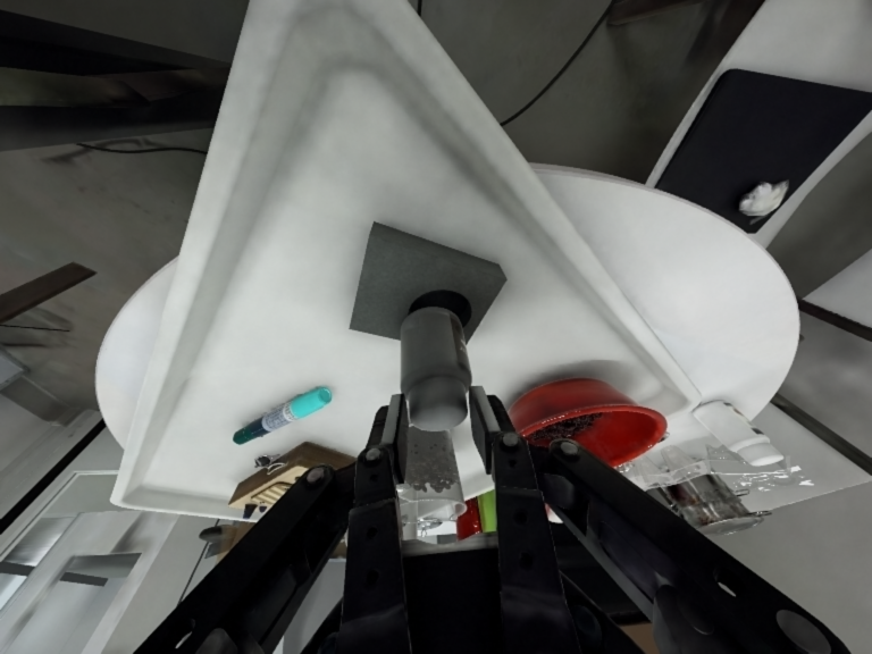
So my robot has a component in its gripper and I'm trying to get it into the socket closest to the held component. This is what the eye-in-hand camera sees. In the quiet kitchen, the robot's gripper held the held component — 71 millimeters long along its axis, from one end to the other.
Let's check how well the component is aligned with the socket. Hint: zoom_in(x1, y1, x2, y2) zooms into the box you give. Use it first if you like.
zoom_in(350, 280, 540, 470)
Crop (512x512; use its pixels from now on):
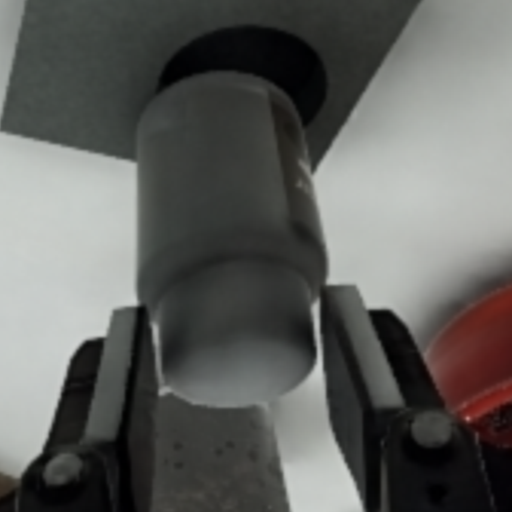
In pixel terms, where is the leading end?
(218, 129)
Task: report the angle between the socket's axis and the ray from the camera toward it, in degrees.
39
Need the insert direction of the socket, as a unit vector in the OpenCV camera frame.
[-0.06, -0.65, 0.75]
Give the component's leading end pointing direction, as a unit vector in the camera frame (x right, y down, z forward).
[-0.08, -0.65, 0.75]
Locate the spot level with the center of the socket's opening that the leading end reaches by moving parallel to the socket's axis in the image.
(218, 127)
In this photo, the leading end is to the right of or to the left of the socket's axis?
left
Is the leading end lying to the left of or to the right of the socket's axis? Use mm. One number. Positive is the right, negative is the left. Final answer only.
-7.3
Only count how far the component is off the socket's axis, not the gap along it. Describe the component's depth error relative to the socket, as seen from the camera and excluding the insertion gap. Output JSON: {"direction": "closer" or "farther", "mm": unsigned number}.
{"direction": "farther", "mm": 10.6}
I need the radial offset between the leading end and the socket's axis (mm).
12.9
